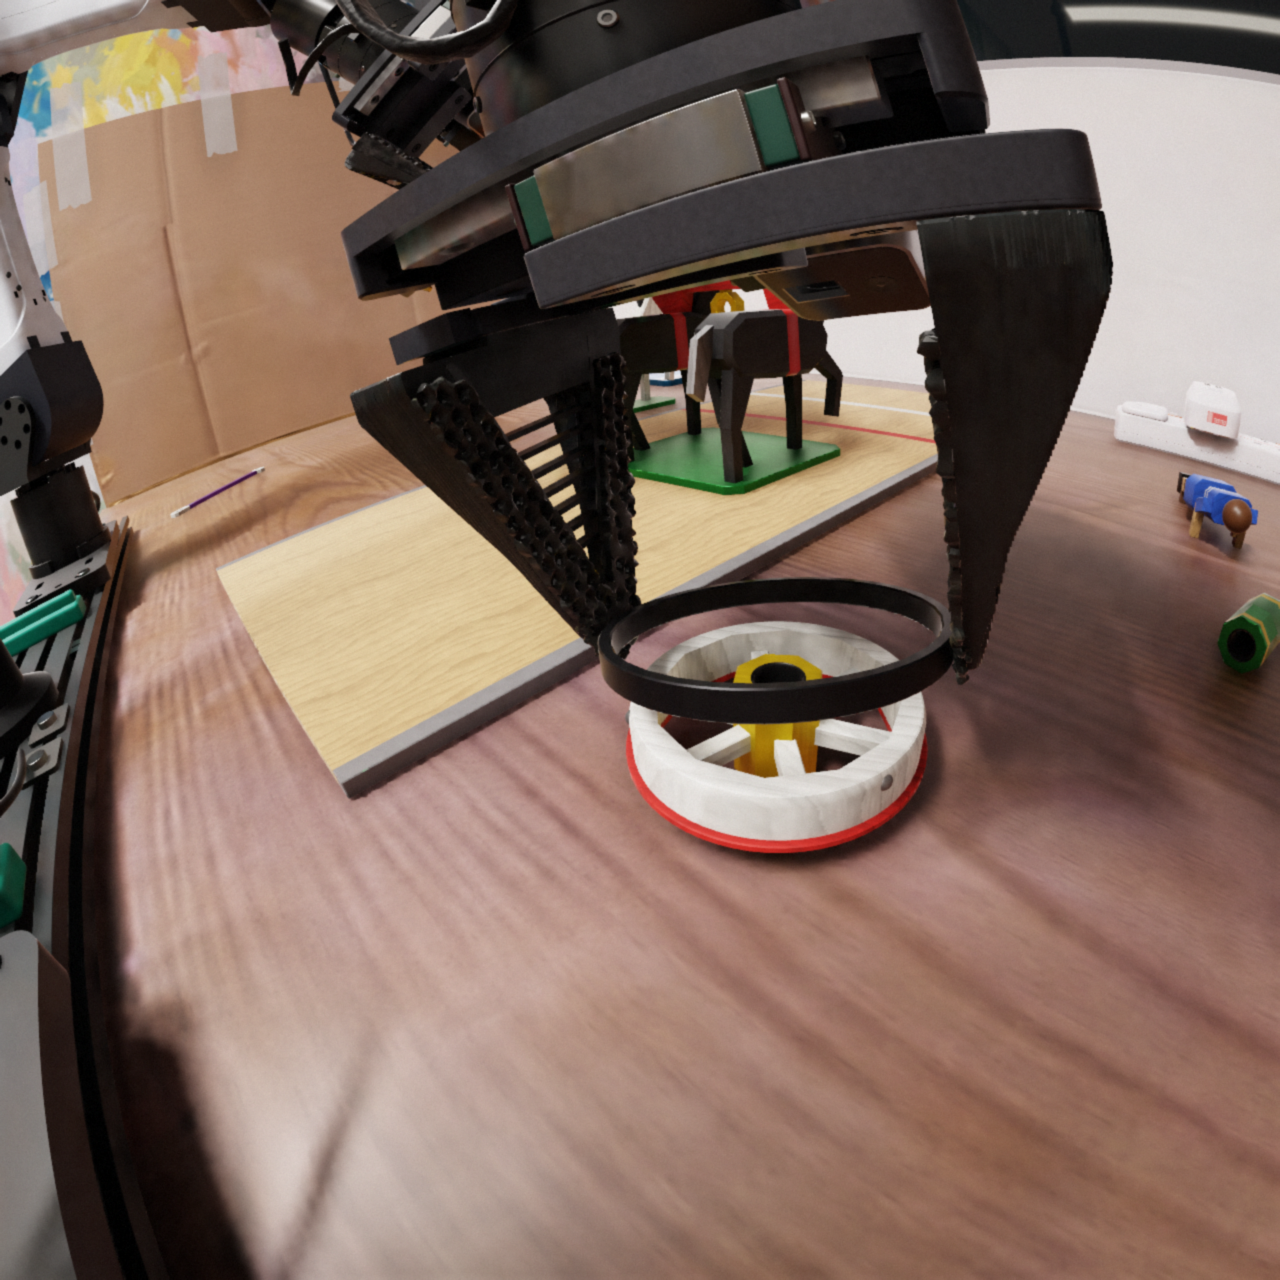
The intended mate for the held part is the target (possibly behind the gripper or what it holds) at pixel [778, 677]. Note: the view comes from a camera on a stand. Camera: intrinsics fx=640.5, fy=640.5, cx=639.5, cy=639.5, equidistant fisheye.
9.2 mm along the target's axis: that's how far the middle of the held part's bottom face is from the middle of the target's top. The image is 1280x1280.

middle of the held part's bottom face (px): [777, 646]
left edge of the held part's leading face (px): [607, 654]
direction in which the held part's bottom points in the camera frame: [0.12, 0.95, 0.30]
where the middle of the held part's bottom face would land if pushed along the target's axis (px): [776, 683]
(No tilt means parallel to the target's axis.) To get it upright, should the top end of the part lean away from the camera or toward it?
toward
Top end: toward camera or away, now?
away
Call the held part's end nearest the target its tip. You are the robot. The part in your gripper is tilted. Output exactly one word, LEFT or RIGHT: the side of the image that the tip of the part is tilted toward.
RIGHT
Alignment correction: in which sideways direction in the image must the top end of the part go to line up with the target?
Right
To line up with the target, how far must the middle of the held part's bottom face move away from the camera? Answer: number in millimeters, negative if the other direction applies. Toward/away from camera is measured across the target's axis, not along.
2.2
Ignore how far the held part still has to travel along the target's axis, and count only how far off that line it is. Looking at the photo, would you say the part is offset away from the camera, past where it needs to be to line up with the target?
No
